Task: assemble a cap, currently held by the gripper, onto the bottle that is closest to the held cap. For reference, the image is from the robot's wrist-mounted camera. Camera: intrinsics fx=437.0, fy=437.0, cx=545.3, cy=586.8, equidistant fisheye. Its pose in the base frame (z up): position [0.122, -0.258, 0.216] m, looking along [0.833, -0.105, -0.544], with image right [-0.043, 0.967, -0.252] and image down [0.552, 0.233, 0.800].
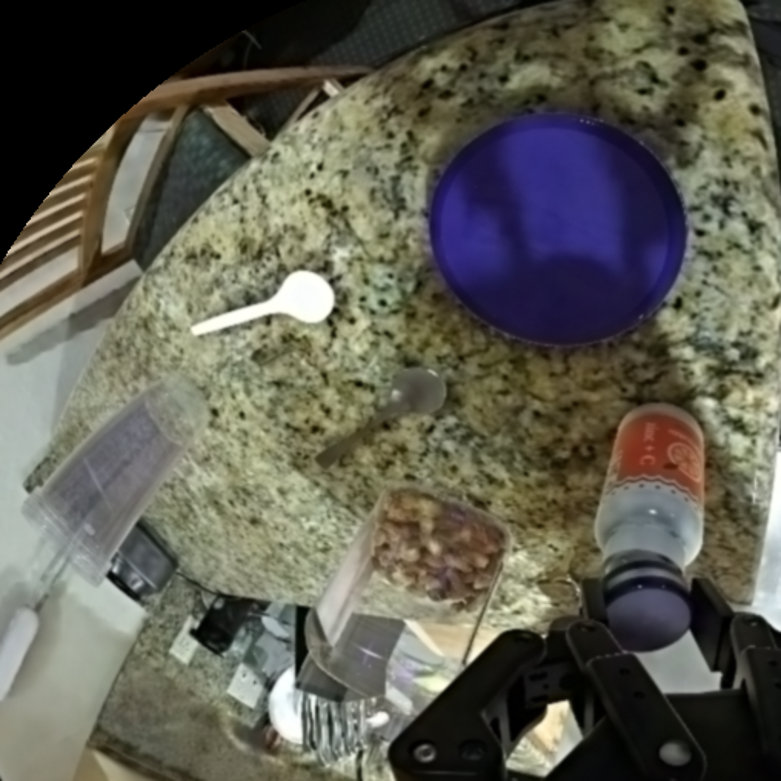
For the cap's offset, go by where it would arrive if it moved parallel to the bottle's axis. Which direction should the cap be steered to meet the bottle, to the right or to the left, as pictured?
It should be steered to the left.

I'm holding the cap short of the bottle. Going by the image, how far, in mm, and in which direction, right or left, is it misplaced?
1 mm, right

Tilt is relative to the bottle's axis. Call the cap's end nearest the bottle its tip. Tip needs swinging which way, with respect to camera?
Toward the camera.

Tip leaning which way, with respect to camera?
Away from the camera.

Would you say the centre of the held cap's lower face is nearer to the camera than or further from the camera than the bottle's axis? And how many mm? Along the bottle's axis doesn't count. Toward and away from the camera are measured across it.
Further, 2 mm

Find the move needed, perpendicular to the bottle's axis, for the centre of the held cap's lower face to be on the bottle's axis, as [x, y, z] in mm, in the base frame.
[-1.9, -1.3, 0.0]

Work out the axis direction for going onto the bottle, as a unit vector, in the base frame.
[0.00, 0.00, -1.00]

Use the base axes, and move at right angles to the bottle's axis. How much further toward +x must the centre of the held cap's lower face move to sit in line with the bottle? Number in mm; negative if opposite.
-2

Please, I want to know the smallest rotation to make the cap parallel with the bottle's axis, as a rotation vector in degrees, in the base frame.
[11, 15, 0]

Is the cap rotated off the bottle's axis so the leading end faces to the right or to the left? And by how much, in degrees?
Left, 13°

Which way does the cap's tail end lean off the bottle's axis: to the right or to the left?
Right

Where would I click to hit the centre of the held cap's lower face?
x=641, y=596

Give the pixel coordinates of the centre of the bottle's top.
x=641, y=577

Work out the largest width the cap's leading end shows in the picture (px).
95 px

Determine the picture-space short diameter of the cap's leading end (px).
69 px

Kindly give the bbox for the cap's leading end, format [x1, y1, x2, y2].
[593, 559, 688, 629]

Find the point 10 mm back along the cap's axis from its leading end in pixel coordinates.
x=644, y=614

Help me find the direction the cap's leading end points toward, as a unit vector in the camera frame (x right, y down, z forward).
[0.04, -0.67, 0.74]

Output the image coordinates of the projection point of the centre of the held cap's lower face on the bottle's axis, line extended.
x=639, y=593

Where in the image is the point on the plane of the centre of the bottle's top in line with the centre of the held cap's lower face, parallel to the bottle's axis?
x=643, y=580
